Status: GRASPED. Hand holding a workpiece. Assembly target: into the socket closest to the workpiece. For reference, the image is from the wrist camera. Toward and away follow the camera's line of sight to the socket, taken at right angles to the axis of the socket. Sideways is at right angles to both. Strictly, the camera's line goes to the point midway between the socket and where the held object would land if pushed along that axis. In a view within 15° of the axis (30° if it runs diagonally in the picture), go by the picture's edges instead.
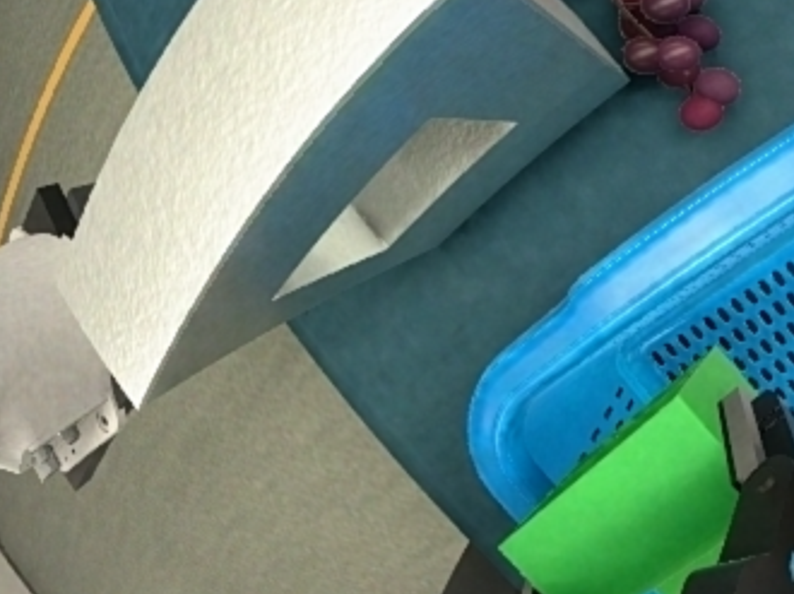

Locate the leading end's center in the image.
(616, 436)
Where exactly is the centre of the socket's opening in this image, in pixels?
(402, 198)
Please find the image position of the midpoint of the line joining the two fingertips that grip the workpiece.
(655, 499)
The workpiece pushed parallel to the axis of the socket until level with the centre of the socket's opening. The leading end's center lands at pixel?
(403, 183)
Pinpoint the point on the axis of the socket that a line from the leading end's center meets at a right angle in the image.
(601, 434)
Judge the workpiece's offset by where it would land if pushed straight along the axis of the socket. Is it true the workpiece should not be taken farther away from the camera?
No
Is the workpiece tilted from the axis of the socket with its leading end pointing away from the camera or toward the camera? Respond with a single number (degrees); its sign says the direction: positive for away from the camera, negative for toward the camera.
14
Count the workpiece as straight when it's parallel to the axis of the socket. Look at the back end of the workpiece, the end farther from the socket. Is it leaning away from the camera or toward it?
Toward it
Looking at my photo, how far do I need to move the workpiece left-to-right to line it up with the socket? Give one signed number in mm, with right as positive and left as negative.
-2.8 mm
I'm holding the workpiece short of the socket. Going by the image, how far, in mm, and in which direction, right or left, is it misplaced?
2.8 mm, right
